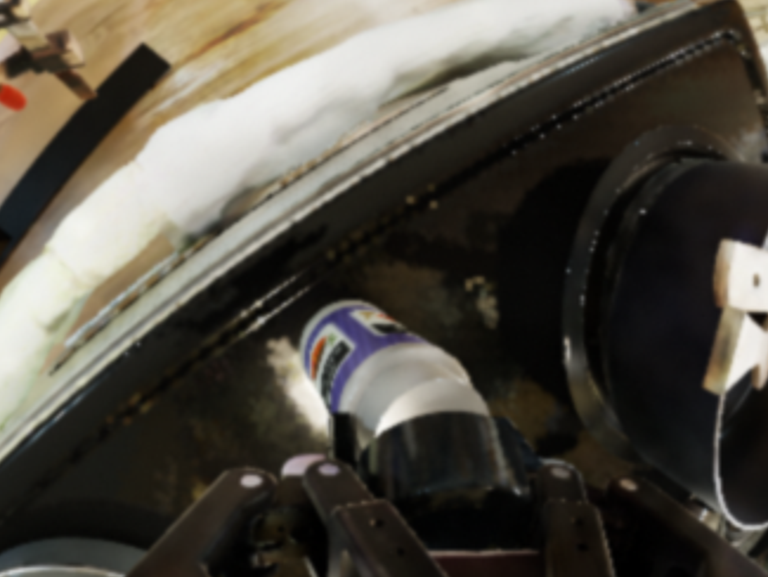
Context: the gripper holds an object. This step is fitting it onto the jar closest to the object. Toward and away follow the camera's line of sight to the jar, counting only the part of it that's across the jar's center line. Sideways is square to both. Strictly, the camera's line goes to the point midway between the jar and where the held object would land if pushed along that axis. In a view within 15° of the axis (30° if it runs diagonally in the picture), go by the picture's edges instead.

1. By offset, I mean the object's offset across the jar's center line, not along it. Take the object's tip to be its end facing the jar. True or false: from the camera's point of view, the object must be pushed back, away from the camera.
True

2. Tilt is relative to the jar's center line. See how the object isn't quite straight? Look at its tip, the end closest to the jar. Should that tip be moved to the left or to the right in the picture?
Left

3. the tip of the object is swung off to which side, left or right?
right

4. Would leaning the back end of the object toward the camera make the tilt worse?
No

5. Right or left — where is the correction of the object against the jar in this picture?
Right

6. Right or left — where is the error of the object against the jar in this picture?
Left
